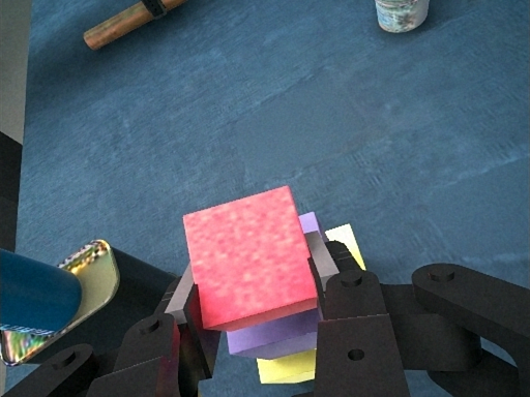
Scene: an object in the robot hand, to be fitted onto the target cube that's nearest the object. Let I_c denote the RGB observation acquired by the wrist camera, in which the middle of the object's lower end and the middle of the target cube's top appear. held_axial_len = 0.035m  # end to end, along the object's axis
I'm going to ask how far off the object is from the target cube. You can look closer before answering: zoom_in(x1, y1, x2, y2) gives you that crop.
zoom_in(100, 107, 390, 397)
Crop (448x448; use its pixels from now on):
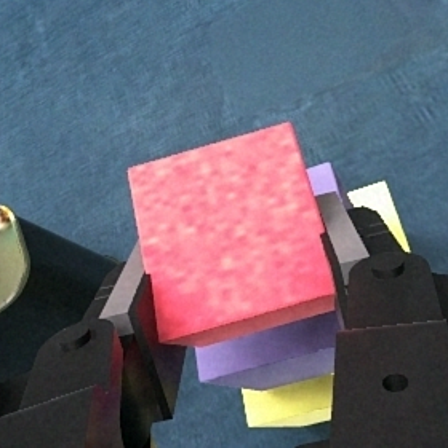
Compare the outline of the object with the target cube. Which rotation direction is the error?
Counterclockwise
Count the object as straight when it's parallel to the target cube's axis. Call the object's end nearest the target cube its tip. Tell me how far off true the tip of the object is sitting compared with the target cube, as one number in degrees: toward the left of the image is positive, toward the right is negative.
11.9°
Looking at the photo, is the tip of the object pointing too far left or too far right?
It's pointing too far left.
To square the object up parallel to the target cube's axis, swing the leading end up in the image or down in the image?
down
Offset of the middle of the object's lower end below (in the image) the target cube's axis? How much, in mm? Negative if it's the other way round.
1.9
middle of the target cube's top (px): (267, 265)
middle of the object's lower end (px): (252, 257)
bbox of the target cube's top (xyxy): [176, 159, 383, 383]
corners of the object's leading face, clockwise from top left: (172, 211), (299, 174), (341, 308), (199, 348)
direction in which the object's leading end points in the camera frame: [0.13, 0.37, 0.92]
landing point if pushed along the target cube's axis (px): (272, 272)
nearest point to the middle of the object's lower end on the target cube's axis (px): (247, 250)
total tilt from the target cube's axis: 13.2°
